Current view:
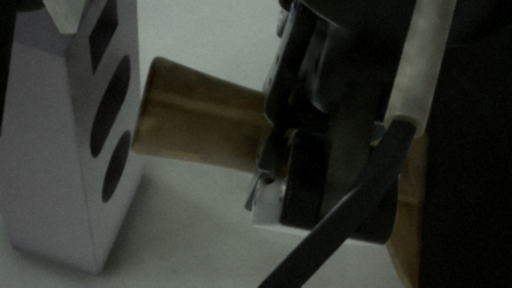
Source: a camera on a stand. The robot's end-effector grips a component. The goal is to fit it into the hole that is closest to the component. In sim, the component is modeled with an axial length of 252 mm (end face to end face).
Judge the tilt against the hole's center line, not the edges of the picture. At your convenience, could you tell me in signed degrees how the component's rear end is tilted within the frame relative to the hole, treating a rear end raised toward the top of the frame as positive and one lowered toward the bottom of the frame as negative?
+4°

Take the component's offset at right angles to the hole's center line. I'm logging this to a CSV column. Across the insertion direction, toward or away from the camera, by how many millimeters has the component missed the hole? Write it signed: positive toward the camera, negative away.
-2.4

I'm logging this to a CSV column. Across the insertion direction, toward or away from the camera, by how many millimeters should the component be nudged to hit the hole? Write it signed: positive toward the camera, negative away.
2.4

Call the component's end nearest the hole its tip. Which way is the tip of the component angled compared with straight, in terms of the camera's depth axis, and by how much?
Toward the camera, 13°

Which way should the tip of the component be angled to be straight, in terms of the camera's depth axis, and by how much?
Away from the camera, 13°

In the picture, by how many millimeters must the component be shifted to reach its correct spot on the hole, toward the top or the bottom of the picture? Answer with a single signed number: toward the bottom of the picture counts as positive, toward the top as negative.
+3.8 mm

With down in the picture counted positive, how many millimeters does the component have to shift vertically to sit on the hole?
3.8 mm
